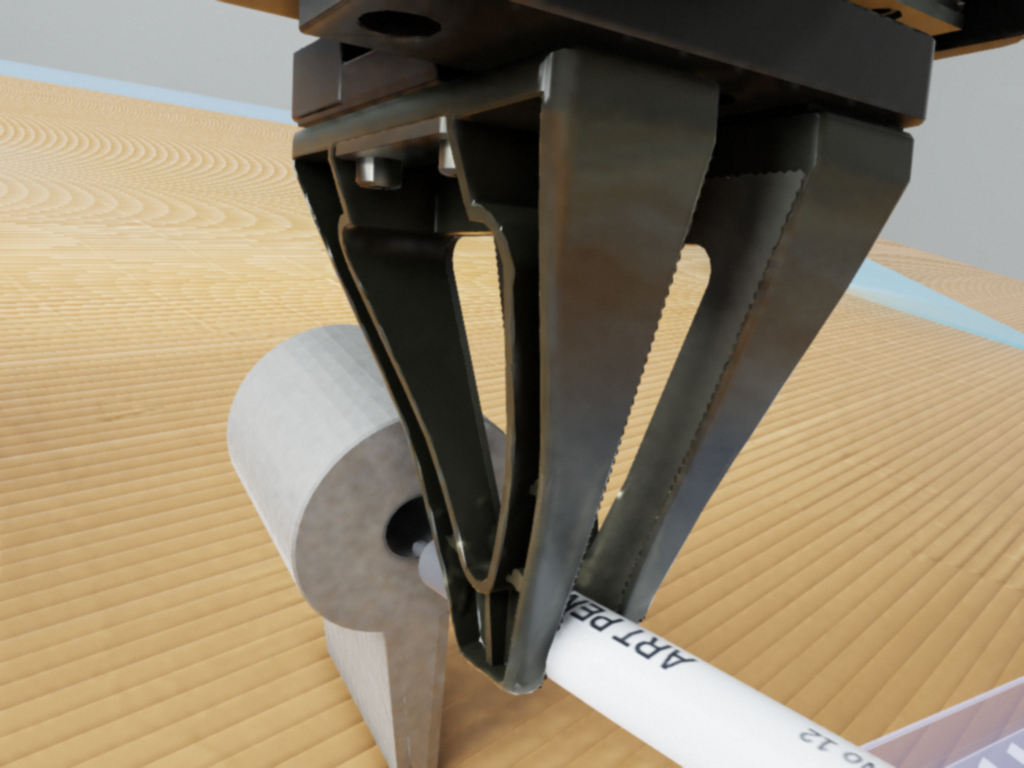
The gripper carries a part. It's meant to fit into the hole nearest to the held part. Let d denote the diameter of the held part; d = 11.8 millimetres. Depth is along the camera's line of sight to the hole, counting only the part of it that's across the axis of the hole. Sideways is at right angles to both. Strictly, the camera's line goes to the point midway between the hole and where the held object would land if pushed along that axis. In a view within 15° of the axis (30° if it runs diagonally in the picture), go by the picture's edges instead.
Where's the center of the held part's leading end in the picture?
x=416, y=545
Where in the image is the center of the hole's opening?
x=418, y=526
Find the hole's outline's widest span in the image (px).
71 px
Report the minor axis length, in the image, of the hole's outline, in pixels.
52 px
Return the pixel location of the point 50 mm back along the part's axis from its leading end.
x=599, y=659
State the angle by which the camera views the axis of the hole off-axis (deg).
42°
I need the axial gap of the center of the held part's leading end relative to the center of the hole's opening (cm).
0.1 cm
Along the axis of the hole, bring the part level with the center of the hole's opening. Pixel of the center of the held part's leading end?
x=414, y=543
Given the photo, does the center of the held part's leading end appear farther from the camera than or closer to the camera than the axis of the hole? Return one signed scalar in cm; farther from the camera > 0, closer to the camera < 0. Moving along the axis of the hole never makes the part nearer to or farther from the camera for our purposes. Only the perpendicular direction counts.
0.3
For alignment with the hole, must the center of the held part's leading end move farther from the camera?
no
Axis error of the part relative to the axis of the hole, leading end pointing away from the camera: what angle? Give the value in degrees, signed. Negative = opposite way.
11
